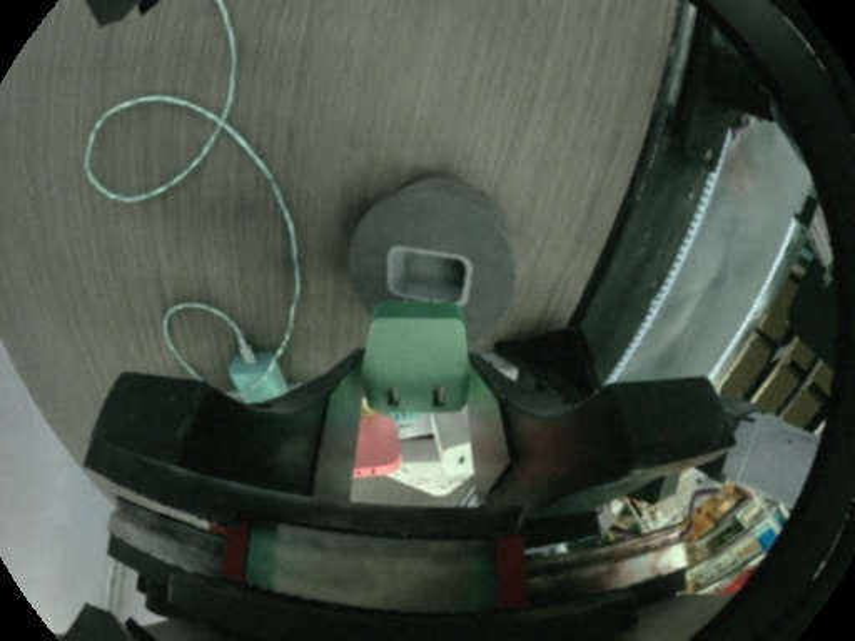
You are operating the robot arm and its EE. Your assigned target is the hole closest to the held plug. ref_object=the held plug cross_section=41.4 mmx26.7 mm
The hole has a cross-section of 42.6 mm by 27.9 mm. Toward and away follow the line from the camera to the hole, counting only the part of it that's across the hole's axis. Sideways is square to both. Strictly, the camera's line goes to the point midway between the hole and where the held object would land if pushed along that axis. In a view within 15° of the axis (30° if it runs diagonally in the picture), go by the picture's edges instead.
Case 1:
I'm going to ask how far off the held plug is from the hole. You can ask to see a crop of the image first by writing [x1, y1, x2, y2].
[270, 220, 480, 430]
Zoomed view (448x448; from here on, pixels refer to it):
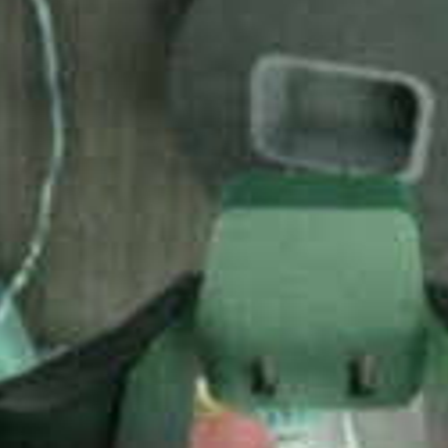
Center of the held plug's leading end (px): (318, 173)
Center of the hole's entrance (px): (337, 120)
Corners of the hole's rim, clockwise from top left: (263, 60), (422, 85), (409, 179), (261, 152)
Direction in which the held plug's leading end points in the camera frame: [0.00, -0.64, 0.77]
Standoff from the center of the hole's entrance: 23.4 mm
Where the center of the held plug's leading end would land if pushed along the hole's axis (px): (342, 133)
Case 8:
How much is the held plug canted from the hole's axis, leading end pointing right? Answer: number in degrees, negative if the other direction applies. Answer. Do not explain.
-16.8
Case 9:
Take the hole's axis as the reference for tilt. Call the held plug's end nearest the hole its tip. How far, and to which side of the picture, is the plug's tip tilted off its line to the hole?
16.8° to the left
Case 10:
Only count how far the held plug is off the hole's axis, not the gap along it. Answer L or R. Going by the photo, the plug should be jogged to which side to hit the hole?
L
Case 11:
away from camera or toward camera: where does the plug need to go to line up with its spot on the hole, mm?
toward camera, 2.5 mm
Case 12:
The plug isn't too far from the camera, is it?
Yes, it is.
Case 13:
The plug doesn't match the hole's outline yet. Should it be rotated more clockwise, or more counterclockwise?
It should be rotated more clockwise.
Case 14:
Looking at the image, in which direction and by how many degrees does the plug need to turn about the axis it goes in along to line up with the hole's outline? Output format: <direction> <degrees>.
clockwise 2.8
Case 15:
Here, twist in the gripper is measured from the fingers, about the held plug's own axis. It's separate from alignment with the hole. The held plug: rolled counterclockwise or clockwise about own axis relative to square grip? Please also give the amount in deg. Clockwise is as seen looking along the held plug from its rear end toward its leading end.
Counterclockwise, 0.8°
